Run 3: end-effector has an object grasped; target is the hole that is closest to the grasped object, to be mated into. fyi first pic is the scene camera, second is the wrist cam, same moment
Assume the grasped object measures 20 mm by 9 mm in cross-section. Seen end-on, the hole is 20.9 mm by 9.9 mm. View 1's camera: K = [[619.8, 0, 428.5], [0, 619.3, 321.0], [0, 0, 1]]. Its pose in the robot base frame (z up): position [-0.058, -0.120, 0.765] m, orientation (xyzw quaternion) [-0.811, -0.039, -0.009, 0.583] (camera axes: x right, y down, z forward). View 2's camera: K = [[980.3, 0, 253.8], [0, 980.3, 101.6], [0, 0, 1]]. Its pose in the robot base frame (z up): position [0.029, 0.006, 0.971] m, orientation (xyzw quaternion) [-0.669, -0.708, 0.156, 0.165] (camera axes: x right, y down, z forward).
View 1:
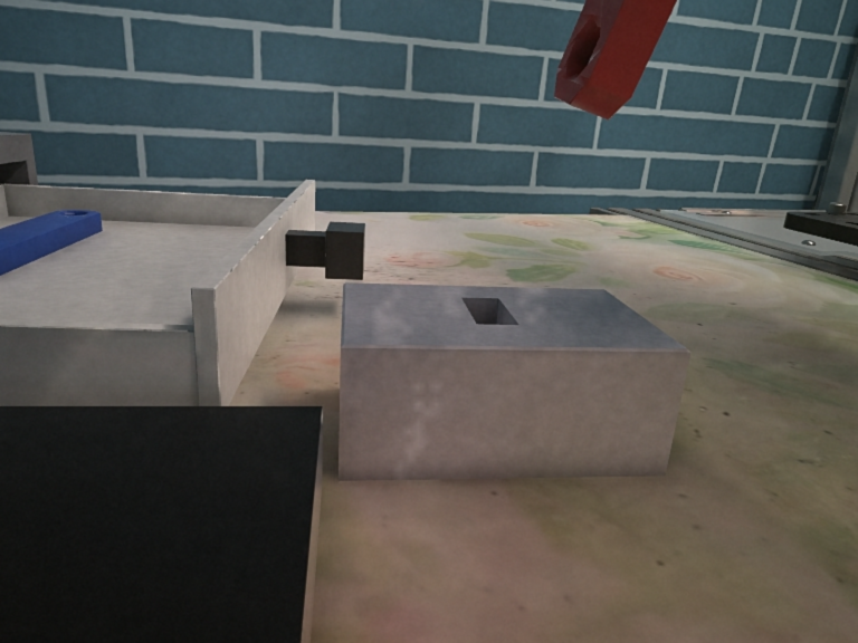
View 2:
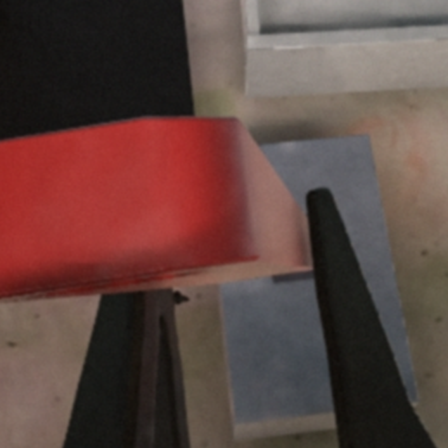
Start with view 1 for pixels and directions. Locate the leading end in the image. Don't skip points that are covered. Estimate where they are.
(580, 108)

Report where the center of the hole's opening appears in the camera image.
(488, 310)

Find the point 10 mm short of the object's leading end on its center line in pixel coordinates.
(603, 56)

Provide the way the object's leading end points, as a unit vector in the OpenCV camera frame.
[-0.34, 0.85, 0.41]

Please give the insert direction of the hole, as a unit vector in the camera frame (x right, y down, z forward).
[-0.06, 0.95, 0.32]

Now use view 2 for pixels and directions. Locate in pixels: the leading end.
(271, 254)

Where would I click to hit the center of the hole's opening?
(309, 260)

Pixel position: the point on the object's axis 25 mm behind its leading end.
(261, 252)

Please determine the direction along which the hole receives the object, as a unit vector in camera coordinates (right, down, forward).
[-0.02, 0.44, 0.90]

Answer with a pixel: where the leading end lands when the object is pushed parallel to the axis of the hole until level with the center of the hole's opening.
(263, 309)

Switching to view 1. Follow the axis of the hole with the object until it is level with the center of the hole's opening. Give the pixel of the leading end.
(551, 330)

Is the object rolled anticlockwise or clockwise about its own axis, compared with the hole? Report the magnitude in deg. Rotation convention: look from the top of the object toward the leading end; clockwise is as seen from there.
anticlockwise, 1°

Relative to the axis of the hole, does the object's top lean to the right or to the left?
right

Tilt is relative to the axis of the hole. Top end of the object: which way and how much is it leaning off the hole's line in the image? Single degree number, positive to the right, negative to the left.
17°

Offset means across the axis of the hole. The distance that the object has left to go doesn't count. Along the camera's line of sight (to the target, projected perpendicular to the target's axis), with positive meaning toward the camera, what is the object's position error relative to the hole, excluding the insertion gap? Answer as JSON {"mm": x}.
{"mm": 10}

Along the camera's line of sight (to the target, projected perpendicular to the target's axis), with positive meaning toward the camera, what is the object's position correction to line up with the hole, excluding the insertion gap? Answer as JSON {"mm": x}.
{"mm": -10}

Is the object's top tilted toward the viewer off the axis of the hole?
yes
